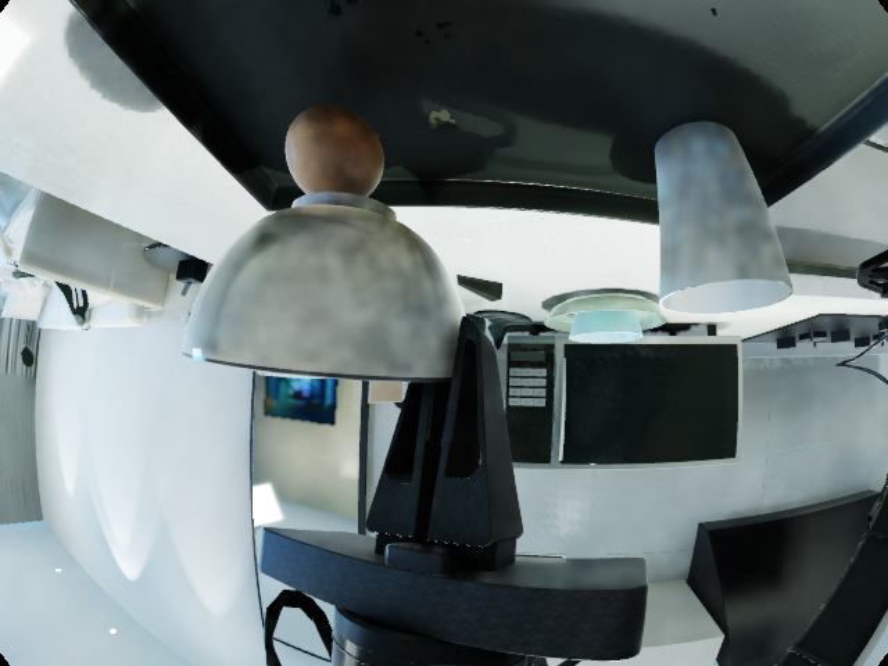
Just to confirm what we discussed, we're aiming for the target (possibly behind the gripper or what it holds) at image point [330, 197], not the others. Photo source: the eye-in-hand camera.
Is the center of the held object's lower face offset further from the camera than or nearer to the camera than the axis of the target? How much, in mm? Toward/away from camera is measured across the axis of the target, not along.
6.9 mm nearer

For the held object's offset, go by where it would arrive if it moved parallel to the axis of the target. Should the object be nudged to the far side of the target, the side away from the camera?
Yes

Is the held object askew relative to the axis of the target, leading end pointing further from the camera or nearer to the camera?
nearer
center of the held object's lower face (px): (344, 213)
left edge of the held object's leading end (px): (291, 206)
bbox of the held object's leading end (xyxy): [291, 192, 397, 229]
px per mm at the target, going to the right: 2.2
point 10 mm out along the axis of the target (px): (326, 217)
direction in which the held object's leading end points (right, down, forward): [0.08, -1.00, 0.05]
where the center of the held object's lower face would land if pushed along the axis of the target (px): (347, 192)
